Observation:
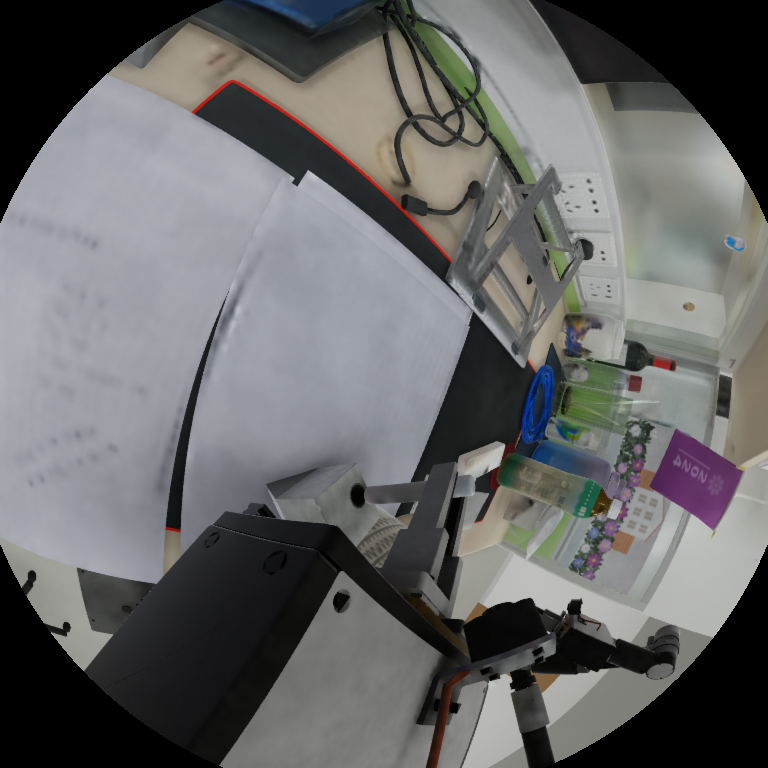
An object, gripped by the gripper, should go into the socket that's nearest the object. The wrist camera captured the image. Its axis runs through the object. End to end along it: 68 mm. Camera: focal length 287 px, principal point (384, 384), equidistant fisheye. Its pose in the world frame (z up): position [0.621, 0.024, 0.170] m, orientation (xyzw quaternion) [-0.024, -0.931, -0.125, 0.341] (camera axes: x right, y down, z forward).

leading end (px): (368, 495)
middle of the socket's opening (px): (358, 495)
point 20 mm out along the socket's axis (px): (384, 493)
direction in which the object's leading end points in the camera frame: [-0.84, 0.26, 0.47]
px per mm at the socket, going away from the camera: 1.0
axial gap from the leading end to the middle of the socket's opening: 5 mm
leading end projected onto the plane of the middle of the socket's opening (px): (362, 496)
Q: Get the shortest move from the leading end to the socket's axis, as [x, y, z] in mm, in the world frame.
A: [3.3, -1.9, 0.5]
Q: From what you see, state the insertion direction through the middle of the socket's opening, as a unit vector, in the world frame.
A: [0.36, 0.42, -0.83]
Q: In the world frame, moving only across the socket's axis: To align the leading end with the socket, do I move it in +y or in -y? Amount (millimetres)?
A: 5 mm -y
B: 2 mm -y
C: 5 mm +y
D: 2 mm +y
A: B
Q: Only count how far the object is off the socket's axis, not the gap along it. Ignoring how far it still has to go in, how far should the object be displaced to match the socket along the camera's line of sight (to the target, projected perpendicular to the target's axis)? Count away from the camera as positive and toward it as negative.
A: -4 mm
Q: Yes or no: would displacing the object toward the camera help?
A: Yes
